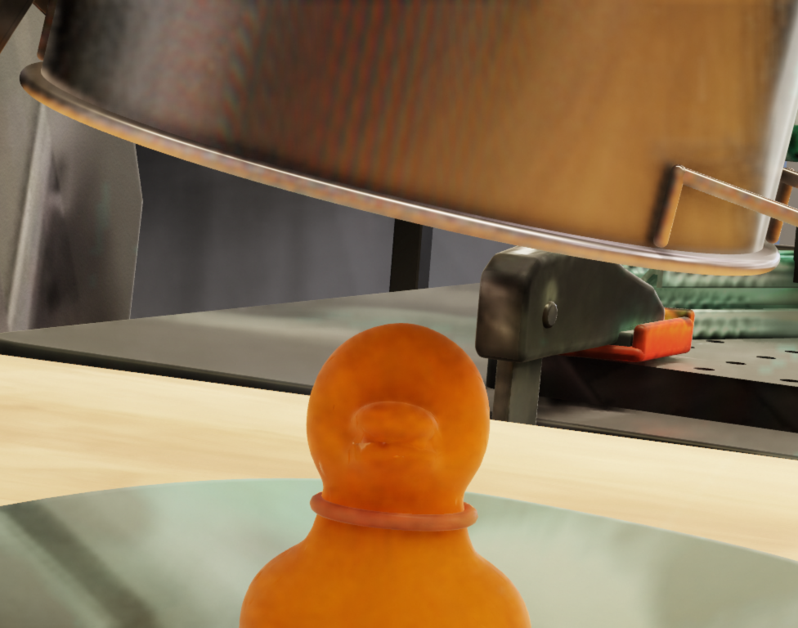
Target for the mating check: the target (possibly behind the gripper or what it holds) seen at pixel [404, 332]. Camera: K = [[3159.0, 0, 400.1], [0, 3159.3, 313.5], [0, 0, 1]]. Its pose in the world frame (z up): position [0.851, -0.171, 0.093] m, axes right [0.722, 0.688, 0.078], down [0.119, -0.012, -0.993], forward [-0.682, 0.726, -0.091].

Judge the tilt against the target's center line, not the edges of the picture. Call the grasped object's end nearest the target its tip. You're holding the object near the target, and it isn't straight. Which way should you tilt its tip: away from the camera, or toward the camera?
toward
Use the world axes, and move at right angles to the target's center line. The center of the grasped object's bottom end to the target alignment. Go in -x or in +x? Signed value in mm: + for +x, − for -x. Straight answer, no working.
-3
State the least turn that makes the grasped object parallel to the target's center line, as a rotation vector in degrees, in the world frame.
[4, -9, 0]
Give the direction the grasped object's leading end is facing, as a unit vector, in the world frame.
[-0.15, -0.06, -0.99]
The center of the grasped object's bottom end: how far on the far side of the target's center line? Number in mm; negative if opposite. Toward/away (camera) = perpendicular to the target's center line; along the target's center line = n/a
-7
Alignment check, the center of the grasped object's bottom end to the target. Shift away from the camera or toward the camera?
away
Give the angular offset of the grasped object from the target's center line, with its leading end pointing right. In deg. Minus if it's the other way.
-9.0
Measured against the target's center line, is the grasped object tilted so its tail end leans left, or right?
right
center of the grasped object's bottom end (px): [398, 173]
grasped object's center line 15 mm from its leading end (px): [426, 55]
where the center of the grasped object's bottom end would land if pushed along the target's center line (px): [385, 336]
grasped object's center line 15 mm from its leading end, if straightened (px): [408, 52]
